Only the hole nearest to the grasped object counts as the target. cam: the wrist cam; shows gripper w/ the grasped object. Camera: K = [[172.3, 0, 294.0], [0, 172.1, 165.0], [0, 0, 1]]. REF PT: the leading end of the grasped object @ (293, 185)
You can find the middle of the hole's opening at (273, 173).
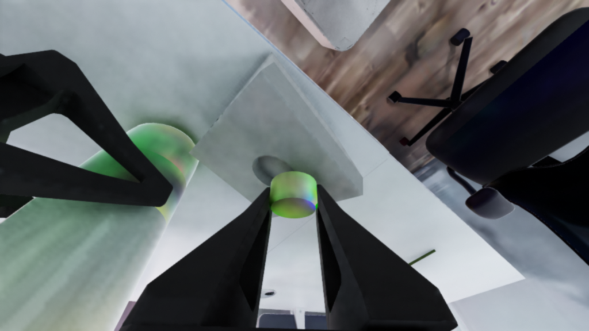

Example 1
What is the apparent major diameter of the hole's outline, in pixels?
47

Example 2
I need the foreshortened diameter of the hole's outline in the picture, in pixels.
30

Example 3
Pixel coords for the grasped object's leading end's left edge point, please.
(271, 181)

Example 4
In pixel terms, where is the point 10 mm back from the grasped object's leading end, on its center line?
(293, 198)

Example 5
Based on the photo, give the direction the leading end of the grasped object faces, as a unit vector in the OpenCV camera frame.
[0.02, -0.76, 0.65]

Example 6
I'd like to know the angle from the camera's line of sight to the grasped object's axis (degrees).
56

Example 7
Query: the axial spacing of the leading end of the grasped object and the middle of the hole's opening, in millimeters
9.5

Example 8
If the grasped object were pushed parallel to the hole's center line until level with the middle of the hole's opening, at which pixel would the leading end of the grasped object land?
(297, 175)

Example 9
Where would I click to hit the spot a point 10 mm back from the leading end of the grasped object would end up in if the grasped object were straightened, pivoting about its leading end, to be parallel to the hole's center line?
(289, 197)

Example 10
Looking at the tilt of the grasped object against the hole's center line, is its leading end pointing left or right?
left

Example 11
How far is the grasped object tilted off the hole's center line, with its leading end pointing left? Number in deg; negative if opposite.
16

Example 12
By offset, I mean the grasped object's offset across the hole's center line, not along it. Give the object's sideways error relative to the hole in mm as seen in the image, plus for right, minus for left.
+16.3 mm

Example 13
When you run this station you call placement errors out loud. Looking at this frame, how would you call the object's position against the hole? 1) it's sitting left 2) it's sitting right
2

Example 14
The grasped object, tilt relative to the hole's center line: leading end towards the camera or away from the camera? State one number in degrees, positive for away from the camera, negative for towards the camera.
-1

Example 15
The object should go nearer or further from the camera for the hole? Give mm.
Further, 8.9 mm.

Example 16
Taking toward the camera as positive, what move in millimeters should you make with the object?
-8.9 mm
